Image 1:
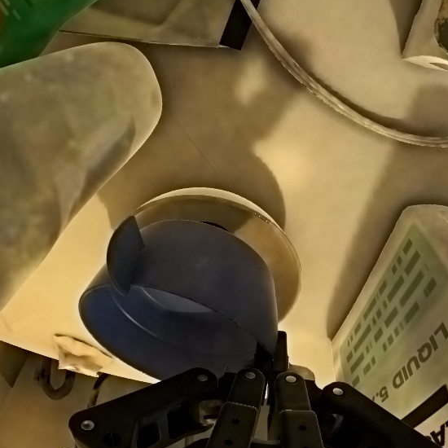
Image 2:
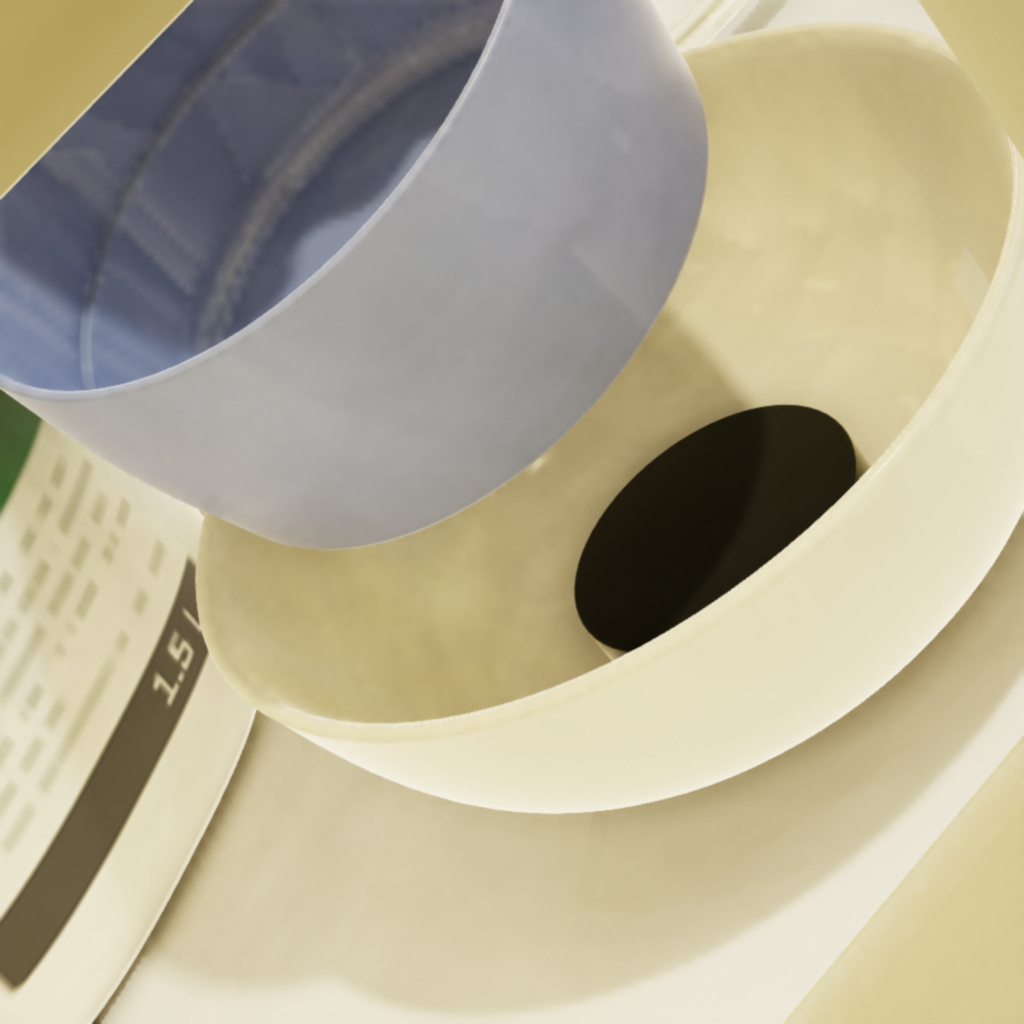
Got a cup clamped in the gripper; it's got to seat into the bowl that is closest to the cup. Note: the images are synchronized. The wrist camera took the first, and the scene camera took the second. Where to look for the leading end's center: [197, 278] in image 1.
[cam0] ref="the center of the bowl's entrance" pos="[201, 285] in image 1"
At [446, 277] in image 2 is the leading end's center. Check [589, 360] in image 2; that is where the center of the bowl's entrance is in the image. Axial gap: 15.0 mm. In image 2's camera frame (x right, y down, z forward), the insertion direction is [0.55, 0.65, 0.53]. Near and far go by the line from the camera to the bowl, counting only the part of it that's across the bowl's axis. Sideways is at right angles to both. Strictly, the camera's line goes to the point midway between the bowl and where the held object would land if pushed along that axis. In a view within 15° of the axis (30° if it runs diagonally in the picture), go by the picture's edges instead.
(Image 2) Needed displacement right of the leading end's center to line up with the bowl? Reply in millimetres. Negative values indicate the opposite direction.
8.7
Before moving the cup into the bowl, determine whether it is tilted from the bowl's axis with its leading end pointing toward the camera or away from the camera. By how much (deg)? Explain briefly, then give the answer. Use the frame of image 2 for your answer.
If it were straight, the cup would be seen about 62° from end-on
It's seen about 53° from end-on
Its rear end leans 62 - 53 = 9° toward the camera, so its leading end points away from the camera
=> Away, 9°
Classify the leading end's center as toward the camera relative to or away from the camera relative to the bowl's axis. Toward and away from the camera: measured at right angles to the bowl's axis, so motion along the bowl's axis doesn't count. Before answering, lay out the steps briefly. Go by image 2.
Image 2: leading end at [446, 277], bowl at [589, 360]
Image 1: leading end at [197, 278], bowl at [201, 285]
Let g be the gap along the axis, d the offset away from image 2's camera, and s the offset to the right in image 2
s ≈ -8.7 mm
In image 2 it looks 22.6 mm out along the axis: 0.86 g + 0.51 d + 0.01 s = 22.6
In image 1 it looks -4.0 mm out along the axis: 0.71 g - 0.68 d + 0.19 s = -4.0
Solving: g = 15.0 mm, d = 19.1 mm
=> Away
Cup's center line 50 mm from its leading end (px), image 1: [171, 348]
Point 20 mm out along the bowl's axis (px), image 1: [198, 307]
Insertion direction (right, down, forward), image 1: [0.06, -0.58, 0.81]
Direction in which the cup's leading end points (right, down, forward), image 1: [0.23, -0.64, 0.73]
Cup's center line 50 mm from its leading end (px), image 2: [232, 78]
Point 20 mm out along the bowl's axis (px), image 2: [513, 265]
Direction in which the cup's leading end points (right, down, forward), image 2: [0.58, 0.50, 0.64]
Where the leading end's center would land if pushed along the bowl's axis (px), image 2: [502, 346]
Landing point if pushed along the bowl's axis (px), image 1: [200, 262]
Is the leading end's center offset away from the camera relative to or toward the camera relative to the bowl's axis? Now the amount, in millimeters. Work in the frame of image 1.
Toward, 20.8 mm
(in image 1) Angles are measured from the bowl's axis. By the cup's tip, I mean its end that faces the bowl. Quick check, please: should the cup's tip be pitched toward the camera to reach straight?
No
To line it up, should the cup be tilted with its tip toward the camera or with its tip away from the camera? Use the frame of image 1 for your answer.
Tilt it 7° with its tip away from the camera.
